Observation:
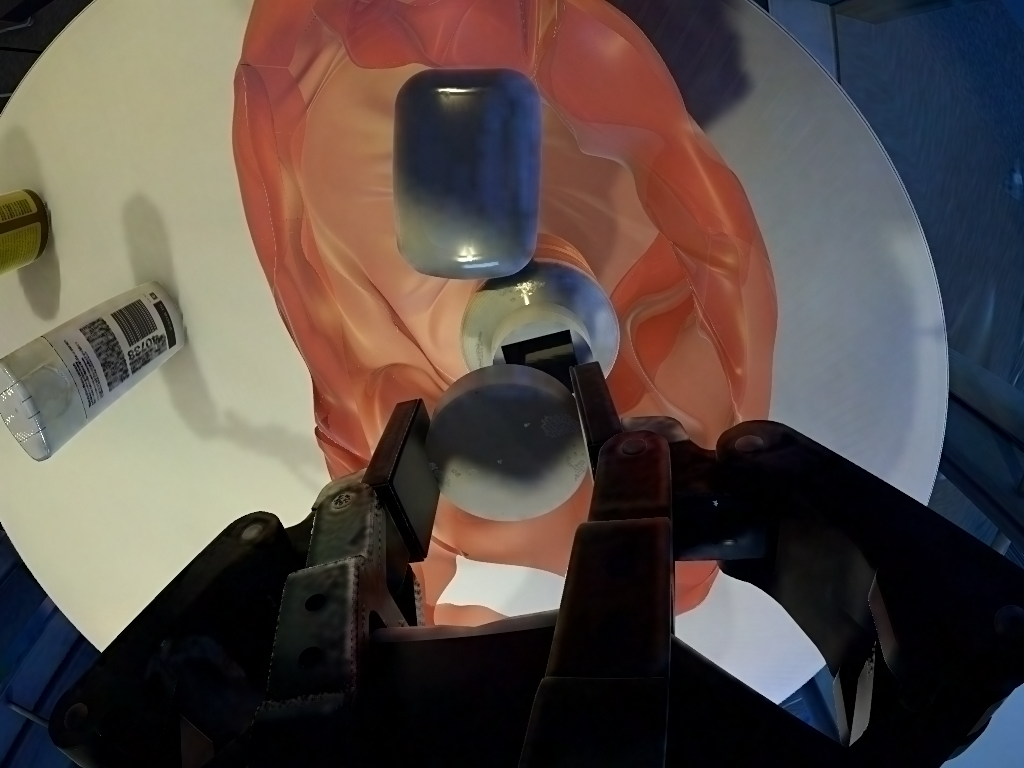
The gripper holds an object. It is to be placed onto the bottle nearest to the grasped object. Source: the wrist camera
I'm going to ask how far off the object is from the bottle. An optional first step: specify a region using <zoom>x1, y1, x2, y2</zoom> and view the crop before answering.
<zoom>340, 280, 610, 550</zoom>
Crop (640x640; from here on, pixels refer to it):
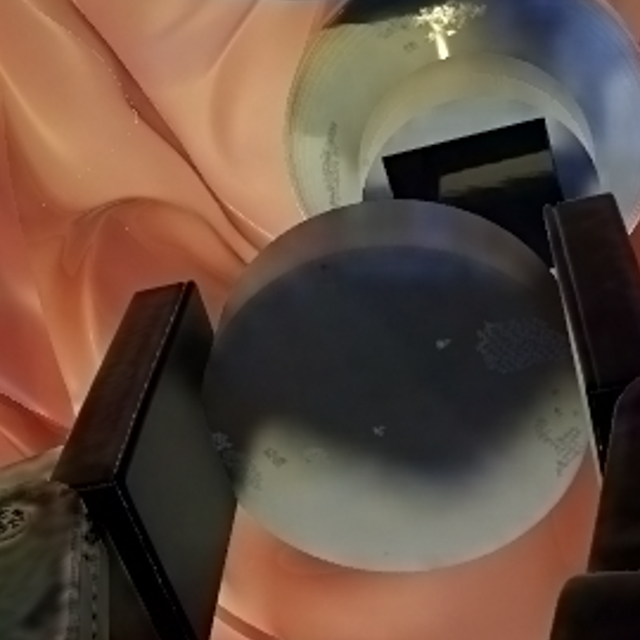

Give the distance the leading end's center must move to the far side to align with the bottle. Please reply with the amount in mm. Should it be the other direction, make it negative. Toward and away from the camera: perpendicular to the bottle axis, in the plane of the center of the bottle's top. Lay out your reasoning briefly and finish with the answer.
Leading end at [397, 368], bottle at [482, 211]
Gap along the axis ≈ 30.5 mm
Pushed straight on, it lands at [400, 244]
Its miss has a component of 29.4 px to the far side
Scale that way ≈ 7.03 px/mm
Offset = 29.4 / 7.03 = 4.2 mm
Answer: -4.2

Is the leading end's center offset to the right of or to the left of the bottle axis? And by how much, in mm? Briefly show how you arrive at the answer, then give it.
Leading end at [397, 368], bottle at [482, 211]
Gap along the axis ≈ 30.5 mm
Pushed straight on, it lands at [400, 244]
Its miss has a component of 83.0 px left
Scale that way ≈ 7.77 px/mm
Offset = 83.0 / 7.77 = 10.7 mm
Answer: Left, 10.7 mm

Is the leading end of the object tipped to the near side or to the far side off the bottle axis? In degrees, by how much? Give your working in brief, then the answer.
If it were straight, the object would be seen about 32° from end-on
It's seen about 31° from end-on
Its rear end leans 32 - 31 = 1° to the near side, so its leading end points to the far side
Answer: Far side, 1 degree
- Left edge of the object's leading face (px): [216, 374]
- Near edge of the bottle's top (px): [479, 95]
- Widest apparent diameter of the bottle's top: 244 px
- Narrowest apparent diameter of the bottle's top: 219 px
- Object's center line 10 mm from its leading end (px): [396, 419]
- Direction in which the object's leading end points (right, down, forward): [0.00, -0.43, 0.90]
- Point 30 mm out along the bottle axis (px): [496, 328]
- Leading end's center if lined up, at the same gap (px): [496, 330]
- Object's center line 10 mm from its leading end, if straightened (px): [396, 420]
